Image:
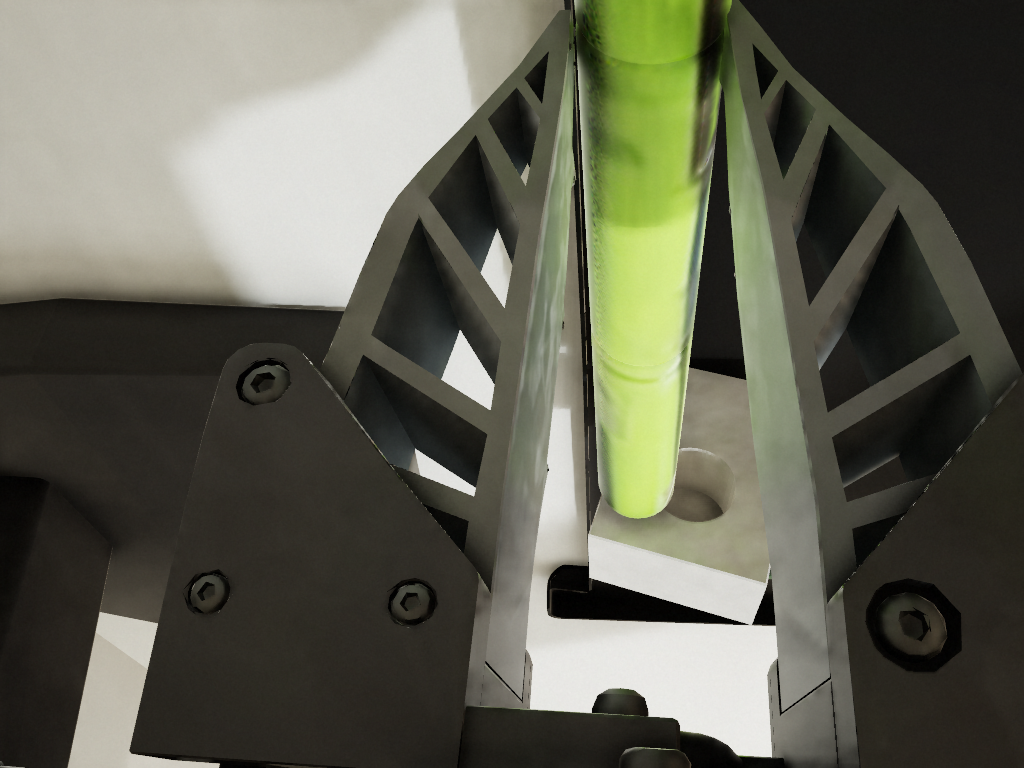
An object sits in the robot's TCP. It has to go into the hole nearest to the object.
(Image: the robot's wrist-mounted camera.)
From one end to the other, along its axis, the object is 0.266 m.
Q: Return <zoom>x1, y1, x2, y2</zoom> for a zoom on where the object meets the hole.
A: <zoom>500, 290, 810, 600</zoom>
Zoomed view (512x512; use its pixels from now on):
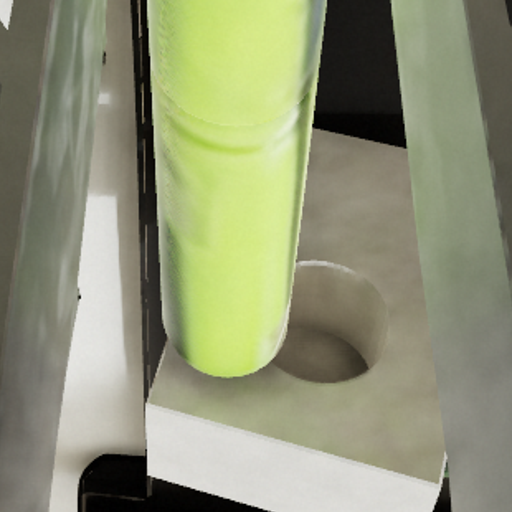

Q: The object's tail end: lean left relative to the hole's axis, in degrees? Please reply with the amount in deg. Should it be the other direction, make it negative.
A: 0

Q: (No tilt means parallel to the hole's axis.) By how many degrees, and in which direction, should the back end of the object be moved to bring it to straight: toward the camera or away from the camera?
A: 3°, away from the camera

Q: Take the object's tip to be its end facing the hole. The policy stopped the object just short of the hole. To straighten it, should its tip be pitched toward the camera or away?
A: Its tip should be pitched toward the camera.

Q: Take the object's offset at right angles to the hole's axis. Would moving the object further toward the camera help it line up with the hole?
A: No

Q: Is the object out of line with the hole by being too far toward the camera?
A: Yes

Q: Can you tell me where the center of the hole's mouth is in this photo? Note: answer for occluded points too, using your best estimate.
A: [319, 320]

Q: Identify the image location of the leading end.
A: [226, 324]

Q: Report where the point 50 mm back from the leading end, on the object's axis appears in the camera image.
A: [233, 153]

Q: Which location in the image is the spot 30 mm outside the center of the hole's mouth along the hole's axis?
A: [336, 217]

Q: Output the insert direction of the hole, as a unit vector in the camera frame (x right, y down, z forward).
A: [0.09, 0.57, 0.82]

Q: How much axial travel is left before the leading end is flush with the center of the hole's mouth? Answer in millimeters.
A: 3.2 mm

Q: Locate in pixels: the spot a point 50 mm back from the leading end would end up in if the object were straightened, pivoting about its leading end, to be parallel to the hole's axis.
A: [237, 136]

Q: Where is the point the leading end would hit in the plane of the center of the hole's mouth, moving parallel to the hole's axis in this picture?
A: [225, 333]
